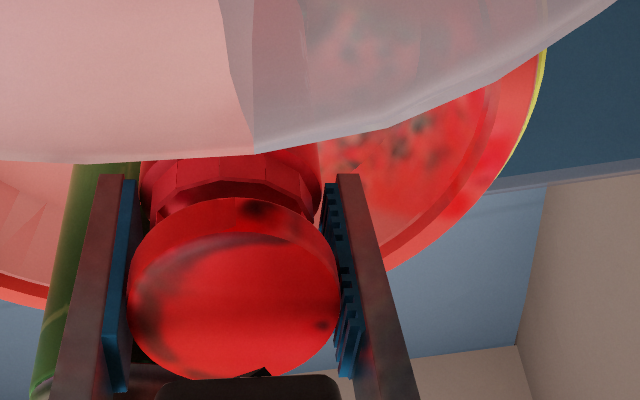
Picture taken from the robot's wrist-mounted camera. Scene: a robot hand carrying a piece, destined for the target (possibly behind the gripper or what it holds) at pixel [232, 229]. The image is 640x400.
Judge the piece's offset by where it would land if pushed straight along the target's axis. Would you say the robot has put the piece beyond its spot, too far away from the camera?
No
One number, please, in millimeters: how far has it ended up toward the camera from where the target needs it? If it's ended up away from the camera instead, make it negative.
+3.7 mm
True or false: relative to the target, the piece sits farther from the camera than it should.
False
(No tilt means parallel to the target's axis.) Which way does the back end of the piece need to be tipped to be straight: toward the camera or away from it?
The back end needs to be tipped away from the camera.
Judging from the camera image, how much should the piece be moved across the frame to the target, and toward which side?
0.6 mm toward the left
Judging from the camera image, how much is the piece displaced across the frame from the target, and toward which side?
0.6 mm toward the right
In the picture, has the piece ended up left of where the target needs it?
No
